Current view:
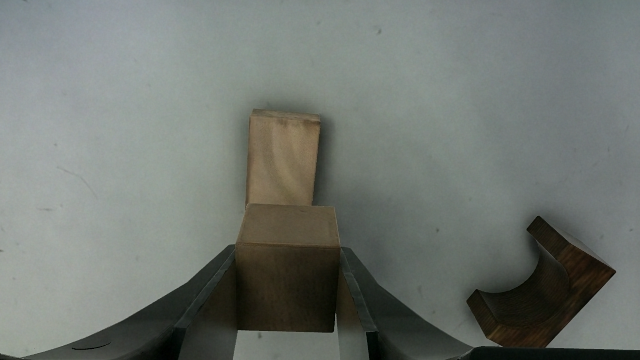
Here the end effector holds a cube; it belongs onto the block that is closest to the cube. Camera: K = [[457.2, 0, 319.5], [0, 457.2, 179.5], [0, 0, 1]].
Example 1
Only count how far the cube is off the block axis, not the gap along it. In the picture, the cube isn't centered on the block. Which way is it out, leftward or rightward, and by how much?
Rightward, 6 mm
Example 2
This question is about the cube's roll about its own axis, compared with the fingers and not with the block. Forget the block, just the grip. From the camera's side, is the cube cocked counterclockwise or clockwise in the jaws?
clockwise
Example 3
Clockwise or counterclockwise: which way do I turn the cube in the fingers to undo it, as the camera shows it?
counterclockwise
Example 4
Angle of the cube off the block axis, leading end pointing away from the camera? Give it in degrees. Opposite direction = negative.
1
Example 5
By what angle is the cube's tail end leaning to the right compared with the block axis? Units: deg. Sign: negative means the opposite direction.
0
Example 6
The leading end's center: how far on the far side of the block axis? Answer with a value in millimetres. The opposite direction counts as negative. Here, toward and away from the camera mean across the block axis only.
-11
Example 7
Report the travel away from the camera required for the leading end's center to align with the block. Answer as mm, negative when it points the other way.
11
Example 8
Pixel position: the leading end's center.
x=289, y=242
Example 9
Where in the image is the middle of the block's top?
x=277, y=215
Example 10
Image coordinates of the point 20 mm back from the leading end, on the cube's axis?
x=287, y=272
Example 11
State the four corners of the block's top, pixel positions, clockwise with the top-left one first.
x=248, y=115, x=321, y=121, x=302, y=300, x=240, y=296
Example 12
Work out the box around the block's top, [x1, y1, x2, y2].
[240, 115, 321, 300]
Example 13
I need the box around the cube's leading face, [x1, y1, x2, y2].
[246, 202, 334, 280]
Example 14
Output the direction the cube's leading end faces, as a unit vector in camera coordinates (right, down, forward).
[-0.03, -0.34, 0.94]
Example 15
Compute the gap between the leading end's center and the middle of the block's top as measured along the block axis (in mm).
45
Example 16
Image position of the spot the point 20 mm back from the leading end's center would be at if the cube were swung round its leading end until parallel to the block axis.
x=288, y=273
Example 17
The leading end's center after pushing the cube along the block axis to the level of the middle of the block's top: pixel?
x=291, y=194
